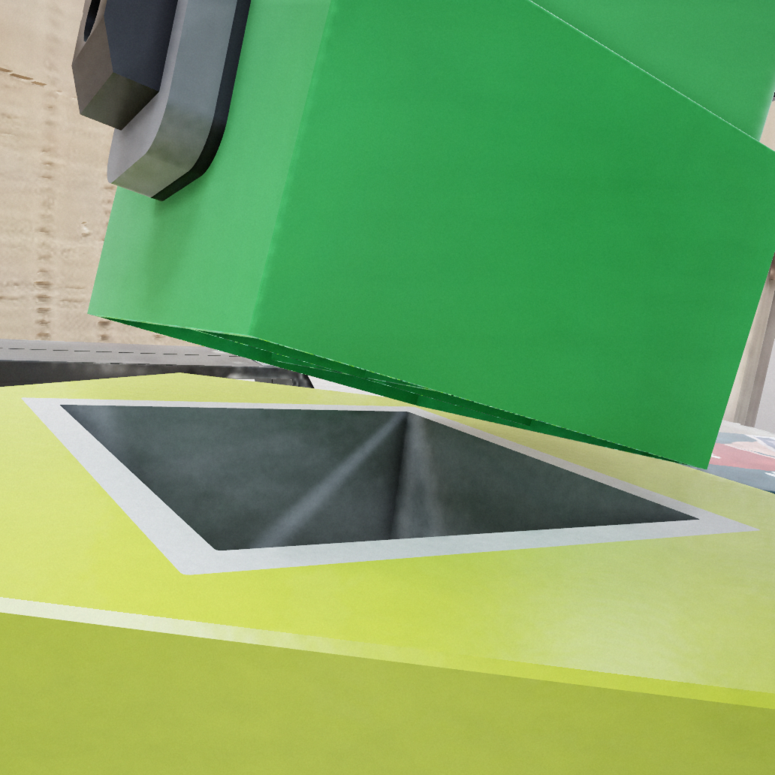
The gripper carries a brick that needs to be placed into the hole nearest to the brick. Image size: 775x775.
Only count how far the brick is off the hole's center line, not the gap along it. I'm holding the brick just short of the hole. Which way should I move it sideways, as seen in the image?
Left.
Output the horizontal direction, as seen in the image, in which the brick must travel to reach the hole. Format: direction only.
left
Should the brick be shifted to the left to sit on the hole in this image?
Yes
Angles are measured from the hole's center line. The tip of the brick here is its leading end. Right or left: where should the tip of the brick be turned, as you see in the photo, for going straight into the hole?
right
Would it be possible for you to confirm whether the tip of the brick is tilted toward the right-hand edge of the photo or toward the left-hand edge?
It is tilted toward the left-hand edge.
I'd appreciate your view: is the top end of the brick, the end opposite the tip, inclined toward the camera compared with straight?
No
